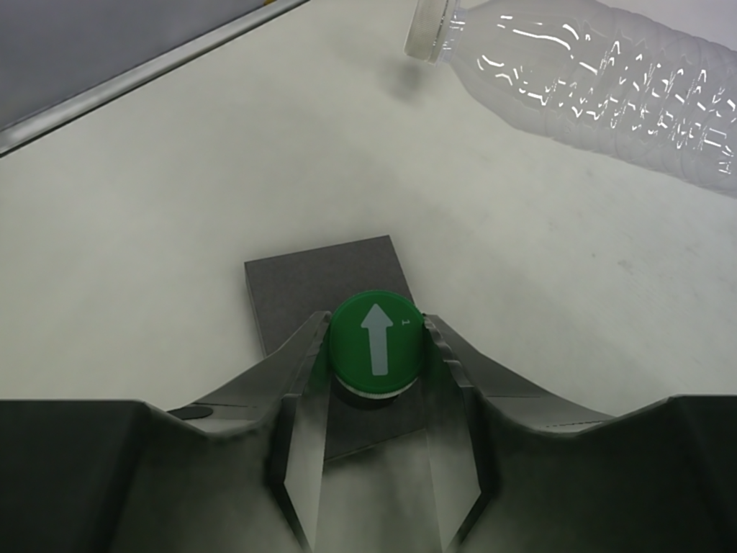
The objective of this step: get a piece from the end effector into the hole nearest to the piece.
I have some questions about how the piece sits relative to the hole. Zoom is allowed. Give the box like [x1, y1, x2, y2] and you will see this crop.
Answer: [280, 300, 460, 480]
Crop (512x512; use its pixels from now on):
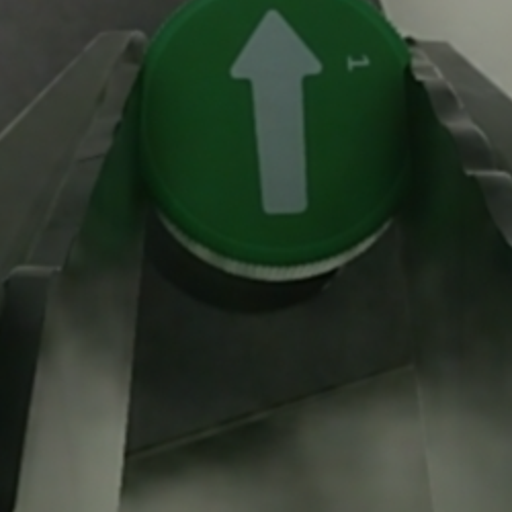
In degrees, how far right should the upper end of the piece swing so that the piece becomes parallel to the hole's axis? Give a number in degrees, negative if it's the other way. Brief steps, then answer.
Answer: Leading end at [275, 135]
10 mm back along its center line: [278, 116]
If it were straight, that would be at [296, 105]
The difference has a component of 18.4 px left
At about 9.89 px/mm, that's 18.4 / 9.89 = 1.9 mm
Its upper end leans asin(1.9 / 10) = 11° that way, so its leading end points right
Answer: 11
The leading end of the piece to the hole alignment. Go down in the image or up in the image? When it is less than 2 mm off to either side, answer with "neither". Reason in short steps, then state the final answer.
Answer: Leading end at [275, 135], hole at [248, 184]
Gap along the axis ≈ 29.3 mm
Pushed straight in, it lands at [227, 202]
Its miss has a component of 19.3 px down in the image
Scale that way ≈ 7.87 px/mm
Offset = 19.3 / 7.87 = 2.5 mm
Answer: Up
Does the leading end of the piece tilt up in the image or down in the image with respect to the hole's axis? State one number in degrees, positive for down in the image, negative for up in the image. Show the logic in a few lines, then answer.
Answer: Leading end at [275, 135]
10 mm back along its center line: [278, 116]
If it were straight, that would be at [296, 105]
The difference has a component of 11.3 px down in the image
At about 9.7 px/mm, that's 11.3 / 9.7 = 1.2 mm
Its upper end leans asin(1.2 / 10) = 7° that way, so its leading end points up in the image
Answer: -7
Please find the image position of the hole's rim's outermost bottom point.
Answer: [248, 312]
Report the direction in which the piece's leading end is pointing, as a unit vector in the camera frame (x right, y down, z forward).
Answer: [-0.01, 0.32, 0.95]
